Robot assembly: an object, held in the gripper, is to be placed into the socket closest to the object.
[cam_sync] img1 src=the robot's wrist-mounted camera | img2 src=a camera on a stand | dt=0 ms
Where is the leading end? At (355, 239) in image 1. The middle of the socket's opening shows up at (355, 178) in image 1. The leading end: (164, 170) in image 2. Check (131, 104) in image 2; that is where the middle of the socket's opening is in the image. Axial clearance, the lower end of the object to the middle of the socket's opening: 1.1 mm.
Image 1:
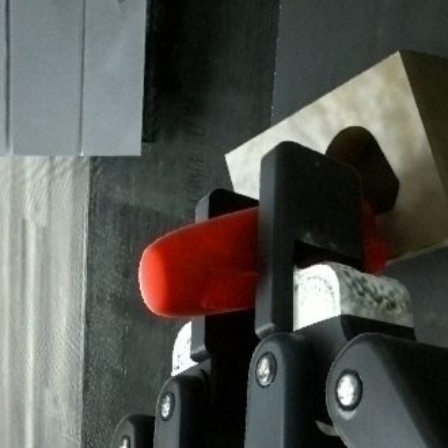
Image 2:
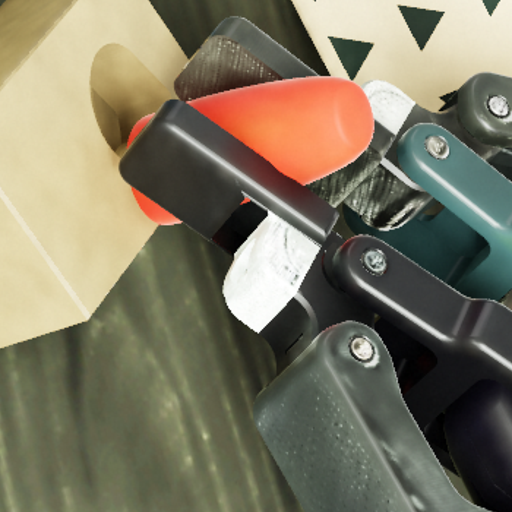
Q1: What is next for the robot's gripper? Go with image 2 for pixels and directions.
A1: Swing the object's tail end 2 degrees toward the top of the picture and 5 degrees away from the viewer, pivoting on its leading end. Move the object 13.9 mm toward the top of the picture and 1.1 mm toward the viewer. Then push it straight in.
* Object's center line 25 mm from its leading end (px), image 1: (271, 257)
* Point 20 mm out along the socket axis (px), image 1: (295, 182)
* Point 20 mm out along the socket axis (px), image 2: (209, 74)
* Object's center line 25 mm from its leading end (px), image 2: (258, 144)
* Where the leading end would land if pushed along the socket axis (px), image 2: (159, 172)
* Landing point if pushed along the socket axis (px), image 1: (358, 238)
